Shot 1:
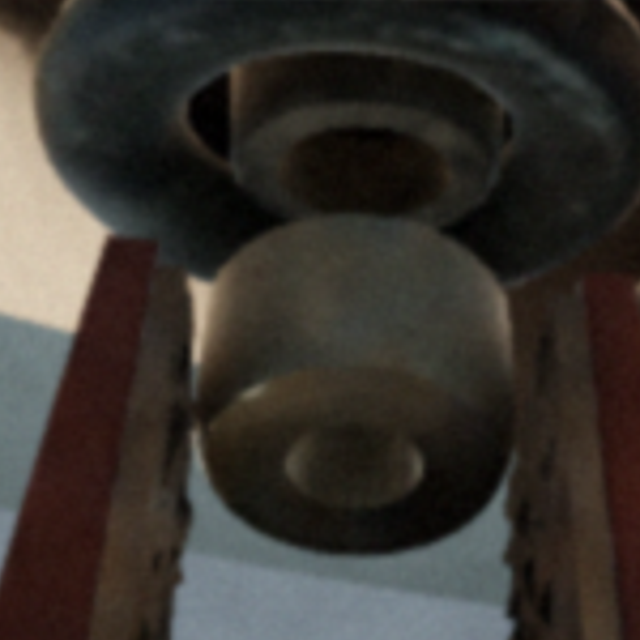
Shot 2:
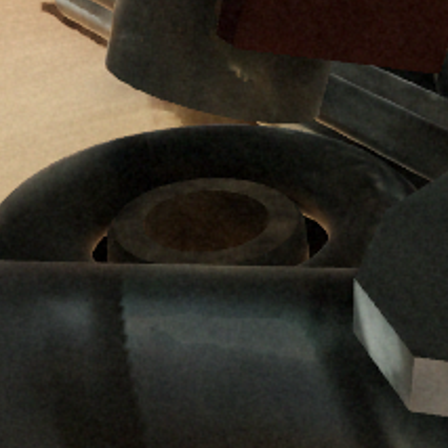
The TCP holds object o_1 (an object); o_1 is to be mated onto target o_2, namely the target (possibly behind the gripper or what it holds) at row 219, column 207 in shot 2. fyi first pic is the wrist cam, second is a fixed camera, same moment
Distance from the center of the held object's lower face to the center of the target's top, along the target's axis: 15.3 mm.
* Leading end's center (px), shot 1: (356, 327)
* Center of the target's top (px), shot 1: (364, 174)
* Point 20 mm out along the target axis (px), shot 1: (356, 396)
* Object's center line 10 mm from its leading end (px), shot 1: (354, 425)
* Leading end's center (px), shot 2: (214, 86)
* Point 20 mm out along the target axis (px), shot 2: (192, 48)
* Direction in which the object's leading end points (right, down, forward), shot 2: [-0.27, 0.90, 0.35]
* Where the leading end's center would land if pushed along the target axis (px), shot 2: (224, 213)
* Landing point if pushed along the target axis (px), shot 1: (362, 158)
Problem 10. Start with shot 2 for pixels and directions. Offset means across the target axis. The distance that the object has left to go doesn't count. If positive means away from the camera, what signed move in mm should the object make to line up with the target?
-1.2 mm
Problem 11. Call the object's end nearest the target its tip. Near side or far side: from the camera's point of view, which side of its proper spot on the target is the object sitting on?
Far side
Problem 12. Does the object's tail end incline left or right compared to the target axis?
Right
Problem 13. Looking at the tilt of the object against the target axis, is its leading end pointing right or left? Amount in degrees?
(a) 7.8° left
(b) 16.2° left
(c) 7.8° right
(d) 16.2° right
b
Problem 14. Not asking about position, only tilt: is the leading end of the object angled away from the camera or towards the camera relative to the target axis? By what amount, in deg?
7.7° towards
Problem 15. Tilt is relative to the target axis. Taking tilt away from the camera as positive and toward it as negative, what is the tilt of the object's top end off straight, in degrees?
+7.7°
